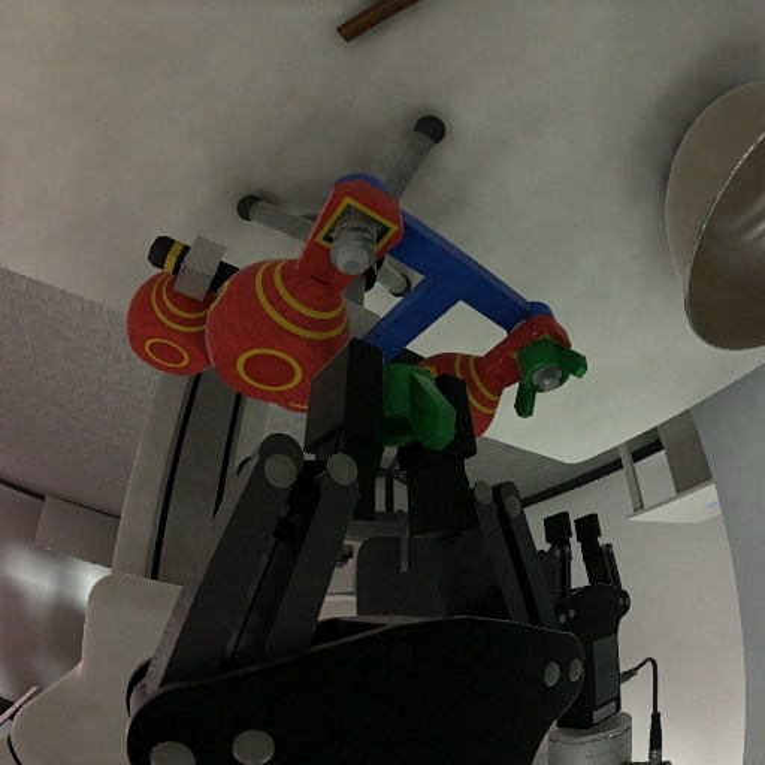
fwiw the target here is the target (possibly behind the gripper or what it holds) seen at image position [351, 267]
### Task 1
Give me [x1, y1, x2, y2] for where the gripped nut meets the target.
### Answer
[270, 160, 570, 460]
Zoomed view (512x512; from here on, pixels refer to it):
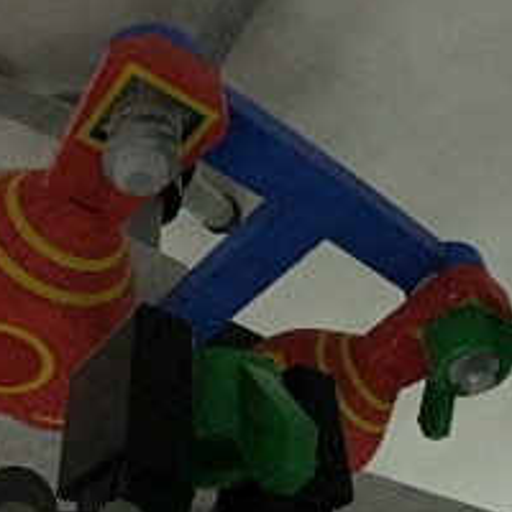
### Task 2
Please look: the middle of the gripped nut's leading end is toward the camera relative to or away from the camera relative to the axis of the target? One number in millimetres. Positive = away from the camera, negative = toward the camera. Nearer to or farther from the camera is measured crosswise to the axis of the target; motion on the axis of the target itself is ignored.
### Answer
+11.7
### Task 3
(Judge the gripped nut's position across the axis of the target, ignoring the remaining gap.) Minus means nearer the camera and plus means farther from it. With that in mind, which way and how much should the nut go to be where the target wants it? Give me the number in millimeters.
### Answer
-11.7 mm
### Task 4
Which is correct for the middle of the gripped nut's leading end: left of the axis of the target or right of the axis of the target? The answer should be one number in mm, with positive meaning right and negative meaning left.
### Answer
+10.0
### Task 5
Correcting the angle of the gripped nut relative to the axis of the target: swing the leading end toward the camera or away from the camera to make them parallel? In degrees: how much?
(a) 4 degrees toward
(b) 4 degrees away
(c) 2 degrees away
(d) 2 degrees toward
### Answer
b
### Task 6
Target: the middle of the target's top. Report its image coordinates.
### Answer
(139, 184)
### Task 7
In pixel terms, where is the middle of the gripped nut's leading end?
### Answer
(211, 383)
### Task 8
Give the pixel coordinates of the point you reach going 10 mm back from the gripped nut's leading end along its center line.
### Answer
(213, 455)
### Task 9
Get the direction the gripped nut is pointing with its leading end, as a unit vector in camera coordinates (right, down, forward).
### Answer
[-0.01, -0.87, 0.50]
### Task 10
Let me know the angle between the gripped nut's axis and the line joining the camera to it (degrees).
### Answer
60
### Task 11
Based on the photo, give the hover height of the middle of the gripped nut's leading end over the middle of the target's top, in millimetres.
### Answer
24.5
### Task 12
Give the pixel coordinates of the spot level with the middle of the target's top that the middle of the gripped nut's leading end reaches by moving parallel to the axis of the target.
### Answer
(208, 246)
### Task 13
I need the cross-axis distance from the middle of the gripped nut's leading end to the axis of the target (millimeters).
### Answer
15.4
